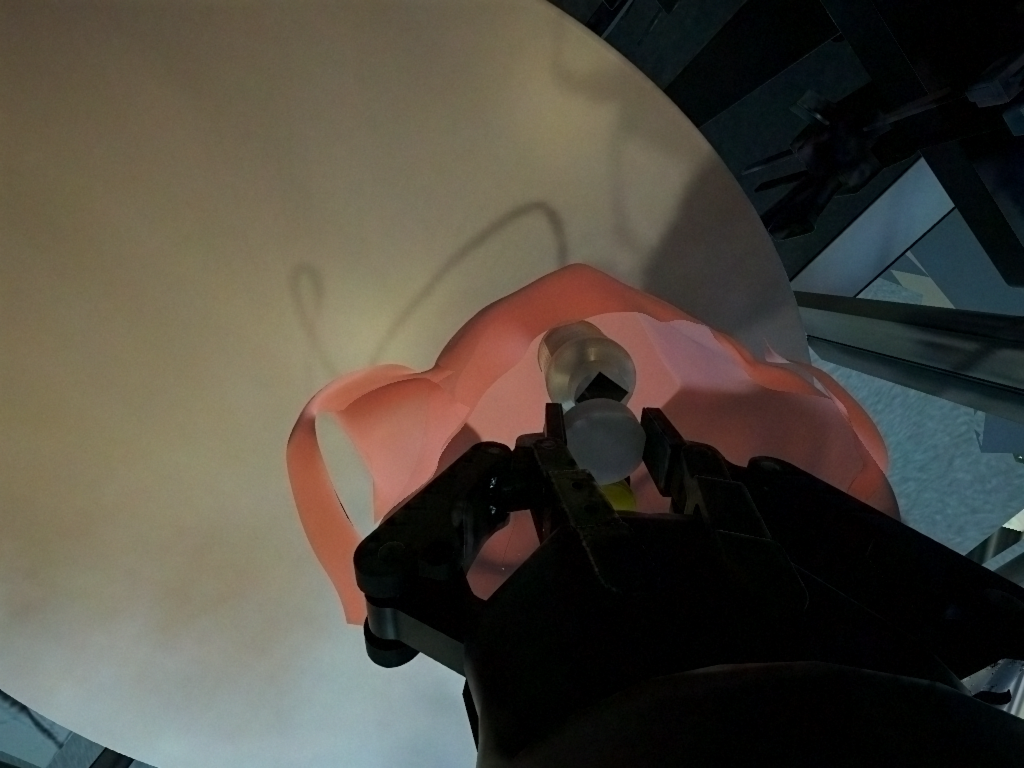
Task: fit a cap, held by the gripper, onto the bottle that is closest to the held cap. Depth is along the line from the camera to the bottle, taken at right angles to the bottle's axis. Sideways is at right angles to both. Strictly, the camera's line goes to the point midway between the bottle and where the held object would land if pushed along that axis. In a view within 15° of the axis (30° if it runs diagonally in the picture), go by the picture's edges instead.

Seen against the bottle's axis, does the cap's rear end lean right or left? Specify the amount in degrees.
Left, 4 degrees
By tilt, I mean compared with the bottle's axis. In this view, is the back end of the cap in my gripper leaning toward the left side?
Yes
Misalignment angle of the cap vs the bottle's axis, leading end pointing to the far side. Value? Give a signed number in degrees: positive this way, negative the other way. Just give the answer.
-4
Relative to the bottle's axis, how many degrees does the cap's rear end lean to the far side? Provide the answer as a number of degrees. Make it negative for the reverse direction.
4
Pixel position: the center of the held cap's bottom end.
(596, 435)
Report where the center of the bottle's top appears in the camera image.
(602, 396)
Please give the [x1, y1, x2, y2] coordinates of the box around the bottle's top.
[574, 370, 629, 421]
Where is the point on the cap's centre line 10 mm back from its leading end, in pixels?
(601, 447)
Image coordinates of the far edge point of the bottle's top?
(614, 418)
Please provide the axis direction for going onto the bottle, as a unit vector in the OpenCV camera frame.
[-0.02, -0.34, 0.94]
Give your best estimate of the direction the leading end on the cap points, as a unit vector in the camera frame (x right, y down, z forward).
[0.00, -0.43, 0.90]
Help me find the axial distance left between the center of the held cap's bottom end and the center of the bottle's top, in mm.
34.4 mm
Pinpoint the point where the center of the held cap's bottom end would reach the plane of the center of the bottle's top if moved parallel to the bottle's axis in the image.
(581, 406)
